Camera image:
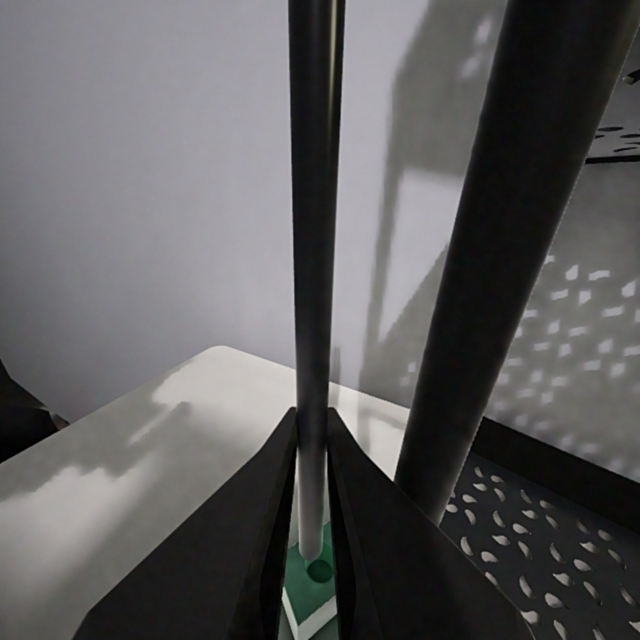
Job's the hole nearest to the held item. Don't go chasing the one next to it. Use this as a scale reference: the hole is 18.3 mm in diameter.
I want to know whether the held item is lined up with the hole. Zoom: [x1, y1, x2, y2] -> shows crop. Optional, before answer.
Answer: [240, 480, 370, 610]
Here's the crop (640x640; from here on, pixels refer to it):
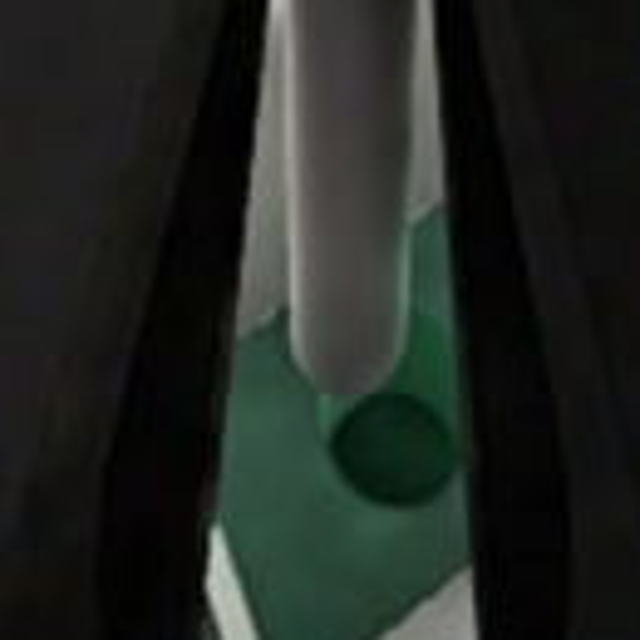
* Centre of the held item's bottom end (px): (348, 329)
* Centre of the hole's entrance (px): (397, 402)
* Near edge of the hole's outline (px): (393, 509)
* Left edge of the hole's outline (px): (319, 396)
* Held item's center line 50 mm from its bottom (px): (351, 31)
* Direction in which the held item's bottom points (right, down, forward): [-0.02, 0.92, 0.39]
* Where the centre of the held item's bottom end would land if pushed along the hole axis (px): (346, 419)
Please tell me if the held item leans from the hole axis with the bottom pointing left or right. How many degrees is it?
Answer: Right, 1 deg
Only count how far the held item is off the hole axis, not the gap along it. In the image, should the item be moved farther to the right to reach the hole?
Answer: Yes
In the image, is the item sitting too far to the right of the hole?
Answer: No
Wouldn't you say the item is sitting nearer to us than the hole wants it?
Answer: Yes
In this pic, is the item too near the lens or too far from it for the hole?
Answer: Too near
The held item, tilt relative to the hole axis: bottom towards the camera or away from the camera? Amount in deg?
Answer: Towards, 1 deg
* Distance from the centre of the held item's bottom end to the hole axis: 6 mm
